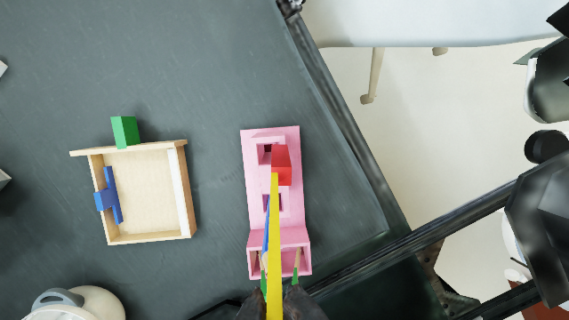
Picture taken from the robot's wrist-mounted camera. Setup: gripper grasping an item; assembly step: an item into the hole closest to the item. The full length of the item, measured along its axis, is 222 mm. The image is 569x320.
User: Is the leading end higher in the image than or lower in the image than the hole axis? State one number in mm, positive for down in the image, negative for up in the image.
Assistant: -2.7

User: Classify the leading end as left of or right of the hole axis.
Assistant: right

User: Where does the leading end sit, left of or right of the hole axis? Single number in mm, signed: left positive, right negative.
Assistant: -10.4

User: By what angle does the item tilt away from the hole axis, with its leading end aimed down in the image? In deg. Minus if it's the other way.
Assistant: -9

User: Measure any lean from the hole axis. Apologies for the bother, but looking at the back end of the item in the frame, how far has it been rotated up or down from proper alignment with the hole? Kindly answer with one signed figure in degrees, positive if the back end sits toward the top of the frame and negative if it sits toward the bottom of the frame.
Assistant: -9°

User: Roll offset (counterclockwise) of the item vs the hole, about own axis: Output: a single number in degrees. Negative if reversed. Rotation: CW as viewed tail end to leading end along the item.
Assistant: -5

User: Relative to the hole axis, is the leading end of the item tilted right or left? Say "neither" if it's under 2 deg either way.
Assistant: neither
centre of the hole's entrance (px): (268, 154)
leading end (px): (279, 151)
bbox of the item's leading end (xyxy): [271, 144, 287, 159]
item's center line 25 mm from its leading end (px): (280, 160)
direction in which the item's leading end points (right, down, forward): [-0.04, -0.33, 0.94]

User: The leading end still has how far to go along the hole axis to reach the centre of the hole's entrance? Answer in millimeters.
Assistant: Unclear when looking along the axis: roughly 0 to 18 mm. A side view would help.
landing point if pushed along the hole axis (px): (279, 151)
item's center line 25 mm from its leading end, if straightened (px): (279, 155)
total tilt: 9 deg
